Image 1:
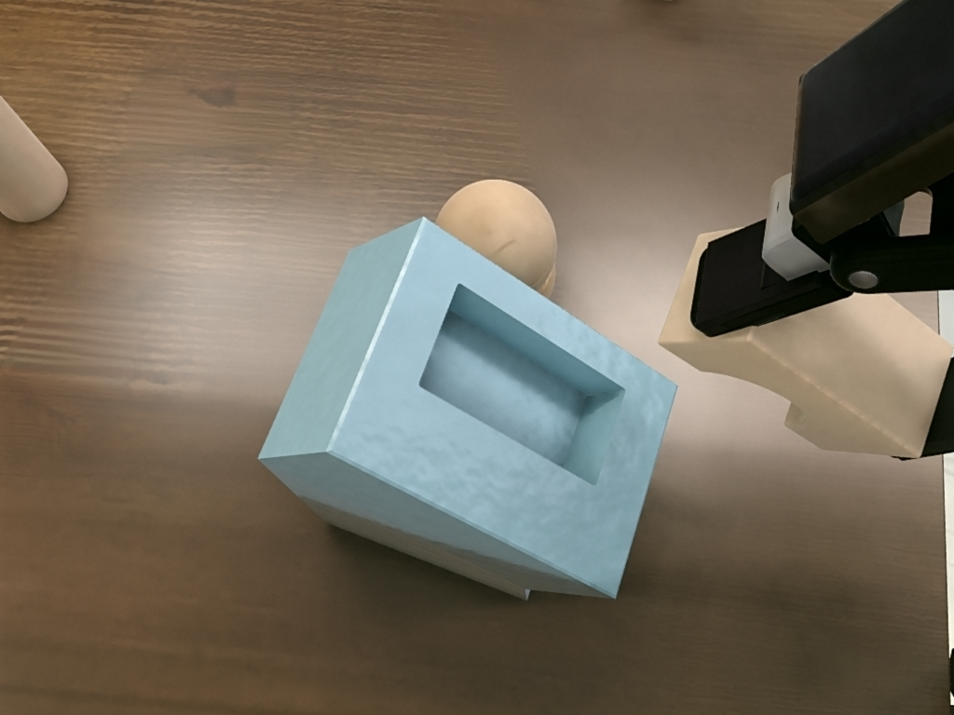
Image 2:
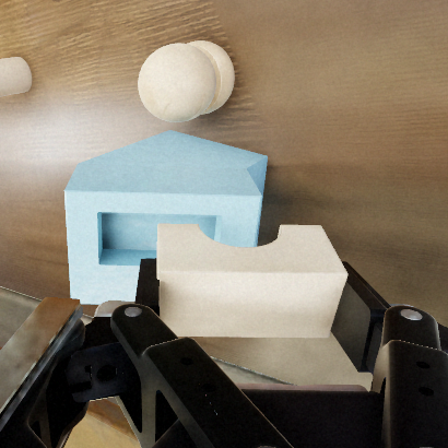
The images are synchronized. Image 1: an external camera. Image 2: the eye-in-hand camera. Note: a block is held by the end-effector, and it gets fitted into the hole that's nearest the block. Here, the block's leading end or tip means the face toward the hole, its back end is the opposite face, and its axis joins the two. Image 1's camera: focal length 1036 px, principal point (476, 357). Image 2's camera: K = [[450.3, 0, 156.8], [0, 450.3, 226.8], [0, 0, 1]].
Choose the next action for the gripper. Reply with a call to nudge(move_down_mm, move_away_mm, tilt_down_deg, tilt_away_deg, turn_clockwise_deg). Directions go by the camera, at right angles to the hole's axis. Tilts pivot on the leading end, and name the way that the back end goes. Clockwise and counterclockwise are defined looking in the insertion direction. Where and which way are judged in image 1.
nudge(0.9, -35.2, -6, 4, 1)
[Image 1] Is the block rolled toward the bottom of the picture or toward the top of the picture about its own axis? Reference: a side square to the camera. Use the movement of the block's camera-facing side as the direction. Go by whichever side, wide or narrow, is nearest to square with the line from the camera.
Up
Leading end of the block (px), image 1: (761, 346)
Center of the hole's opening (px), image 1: (529, 387)
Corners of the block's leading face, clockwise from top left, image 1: (697, 233), (855, 348), (821, 450), (655, 343)
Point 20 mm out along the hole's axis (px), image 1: (576, 380)
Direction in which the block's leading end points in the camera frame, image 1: [-0.50, 0.01, 0.86]
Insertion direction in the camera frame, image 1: [-0.55, 0.12, 0.82]
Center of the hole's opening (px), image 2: (159, 240)
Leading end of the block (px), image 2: (235, 255)
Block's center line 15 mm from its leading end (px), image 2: (241, 279)
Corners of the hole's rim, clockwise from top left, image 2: (97, 211), (222, 215), (217, 267), (98, 264)
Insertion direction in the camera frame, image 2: [-0.01, -0.43, 0.90]
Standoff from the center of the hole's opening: 49.8 mm
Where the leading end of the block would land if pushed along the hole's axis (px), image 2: (218, 205)
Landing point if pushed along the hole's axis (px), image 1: (625, 368)
